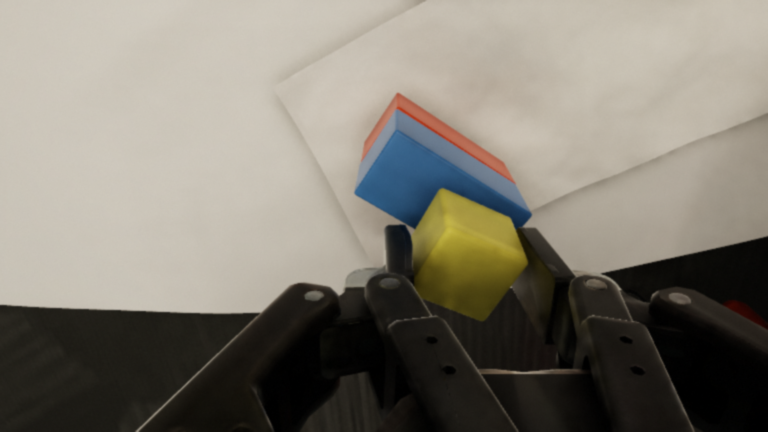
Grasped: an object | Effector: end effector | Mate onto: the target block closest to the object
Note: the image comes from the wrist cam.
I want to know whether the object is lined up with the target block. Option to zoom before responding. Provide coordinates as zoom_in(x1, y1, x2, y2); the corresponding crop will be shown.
zoom_in(290, 70, 600, 380)
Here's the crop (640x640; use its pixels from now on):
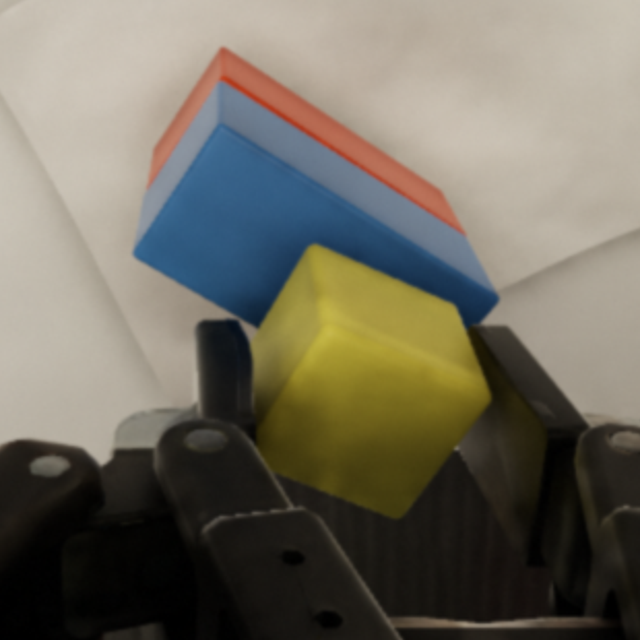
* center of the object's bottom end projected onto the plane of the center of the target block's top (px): [343, 327]
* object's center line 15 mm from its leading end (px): [355, 383]

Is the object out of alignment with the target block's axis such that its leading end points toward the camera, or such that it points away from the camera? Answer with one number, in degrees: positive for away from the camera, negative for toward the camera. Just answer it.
-3.8

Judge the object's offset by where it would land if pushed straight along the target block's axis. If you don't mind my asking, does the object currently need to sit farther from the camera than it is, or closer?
closer

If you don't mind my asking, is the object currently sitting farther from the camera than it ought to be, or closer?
farther
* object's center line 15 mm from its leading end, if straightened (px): [355, 377]
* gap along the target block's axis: 2.4 mm
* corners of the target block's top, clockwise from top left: [219, 121], [504, 300], [403, 416], [129, 257]

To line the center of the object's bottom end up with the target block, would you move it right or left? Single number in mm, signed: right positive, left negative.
-2.6

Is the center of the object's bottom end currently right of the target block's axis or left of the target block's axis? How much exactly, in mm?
2.6 mm right

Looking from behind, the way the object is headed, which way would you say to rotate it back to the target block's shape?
Clockwise.

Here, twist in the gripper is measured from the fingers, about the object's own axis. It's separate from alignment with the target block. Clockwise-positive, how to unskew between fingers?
-23.8°

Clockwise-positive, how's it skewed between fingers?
+23.8°
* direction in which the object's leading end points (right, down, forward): [0.01, -0.50, 0.86]
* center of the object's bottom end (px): [345, 333]
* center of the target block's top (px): [317, 278]
